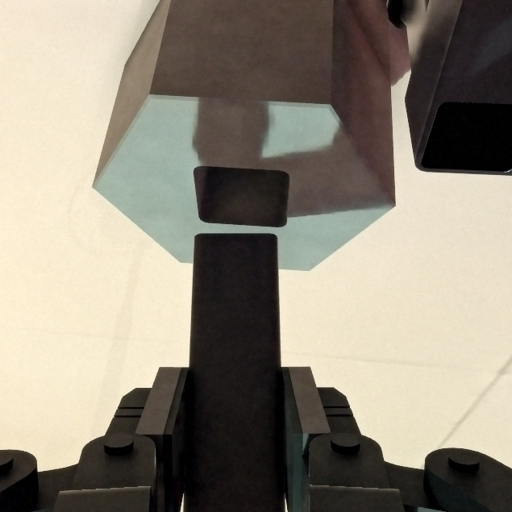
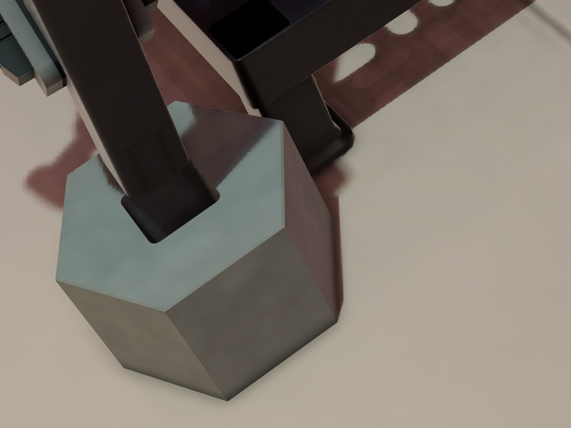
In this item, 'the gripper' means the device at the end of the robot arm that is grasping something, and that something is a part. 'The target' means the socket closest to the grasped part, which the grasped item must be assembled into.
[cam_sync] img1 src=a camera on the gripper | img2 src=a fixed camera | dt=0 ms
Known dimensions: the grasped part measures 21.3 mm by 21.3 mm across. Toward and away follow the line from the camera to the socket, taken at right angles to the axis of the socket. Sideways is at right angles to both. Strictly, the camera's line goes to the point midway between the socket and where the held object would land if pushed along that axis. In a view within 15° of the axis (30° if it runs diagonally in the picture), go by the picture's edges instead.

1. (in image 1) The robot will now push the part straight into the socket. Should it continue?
No. Swing the part's back end 5° left and 4° closer to the camera, pivoting on its leading end. Then push it straight in.
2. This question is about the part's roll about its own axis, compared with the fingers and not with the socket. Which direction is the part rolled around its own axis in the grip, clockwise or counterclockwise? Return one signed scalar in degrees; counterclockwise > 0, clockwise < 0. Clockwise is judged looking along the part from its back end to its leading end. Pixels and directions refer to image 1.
0
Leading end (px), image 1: (236, 253)
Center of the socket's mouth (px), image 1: (242, 198)
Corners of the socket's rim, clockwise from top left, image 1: (192, 165), (290, 171), (286, 227), (199, 222)
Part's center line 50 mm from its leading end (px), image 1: (235, 443)
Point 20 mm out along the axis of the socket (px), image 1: (235, 258)
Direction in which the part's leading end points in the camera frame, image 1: [-0.01, -0.88, 0.48]
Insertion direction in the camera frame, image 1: [0.08, -0.84, 0.54]
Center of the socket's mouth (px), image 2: (169, 198)
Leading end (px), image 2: (146, 160)
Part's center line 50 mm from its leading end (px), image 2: (92, 43)
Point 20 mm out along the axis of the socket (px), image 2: (143, 157)
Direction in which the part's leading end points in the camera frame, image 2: [0.22, 0.61, 0.76]
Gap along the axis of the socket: 18 mm
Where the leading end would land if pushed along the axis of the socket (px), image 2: (169, 198)
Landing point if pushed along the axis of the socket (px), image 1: (242, 198)
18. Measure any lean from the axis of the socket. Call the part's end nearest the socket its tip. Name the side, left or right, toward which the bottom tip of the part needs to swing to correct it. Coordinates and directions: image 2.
right
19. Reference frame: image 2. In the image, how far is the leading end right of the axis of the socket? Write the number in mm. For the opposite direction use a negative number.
0
